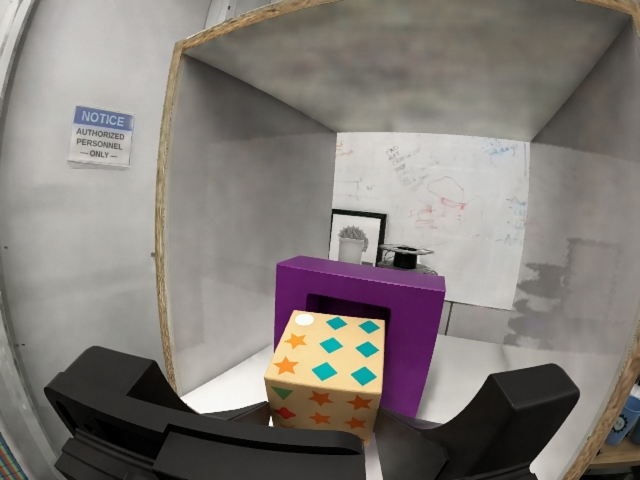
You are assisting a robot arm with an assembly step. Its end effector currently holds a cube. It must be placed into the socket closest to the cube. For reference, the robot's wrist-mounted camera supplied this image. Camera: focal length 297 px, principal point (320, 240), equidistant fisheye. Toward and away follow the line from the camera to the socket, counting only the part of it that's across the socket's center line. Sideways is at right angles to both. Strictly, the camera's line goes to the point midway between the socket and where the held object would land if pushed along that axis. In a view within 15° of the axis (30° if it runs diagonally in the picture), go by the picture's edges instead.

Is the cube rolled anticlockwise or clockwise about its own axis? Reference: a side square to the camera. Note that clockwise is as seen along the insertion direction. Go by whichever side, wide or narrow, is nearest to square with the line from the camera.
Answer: Anticlockwise
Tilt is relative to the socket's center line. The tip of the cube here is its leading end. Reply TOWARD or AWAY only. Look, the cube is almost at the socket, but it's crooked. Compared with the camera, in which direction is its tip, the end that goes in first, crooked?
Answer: TOWARD
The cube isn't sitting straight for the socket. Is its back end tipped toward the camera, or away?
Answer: Away
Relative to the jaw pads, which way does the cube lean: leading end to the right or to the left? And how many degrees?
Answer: 8.4° right
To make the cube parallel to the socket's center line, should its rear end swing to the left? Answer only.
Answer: Yes
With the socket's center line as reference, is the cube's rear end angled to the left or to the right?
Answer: Right
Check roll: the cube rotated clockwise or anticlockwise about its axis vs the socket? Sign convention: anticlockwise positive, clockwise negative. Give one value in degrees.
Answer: -0.8
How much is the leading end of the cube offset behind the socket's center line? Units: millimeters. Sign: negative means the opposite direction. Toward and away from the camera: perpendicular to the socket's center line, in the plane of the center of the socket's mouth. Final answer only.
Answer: -0.4
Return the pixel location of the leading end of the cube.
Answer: (337, 347)
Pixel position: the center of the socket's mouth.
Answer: (343, 340)
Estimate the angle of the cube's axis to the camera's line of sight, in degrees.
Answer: 44.1
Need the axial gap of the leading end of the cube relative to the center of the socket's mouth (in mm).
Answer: 13.3
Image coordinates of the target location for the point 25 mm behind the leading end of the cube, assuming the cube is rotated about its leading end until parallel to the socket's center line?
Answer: (323, 364)
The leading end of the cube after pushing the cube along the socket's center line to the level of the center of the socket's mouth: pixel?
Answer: (343, 339)
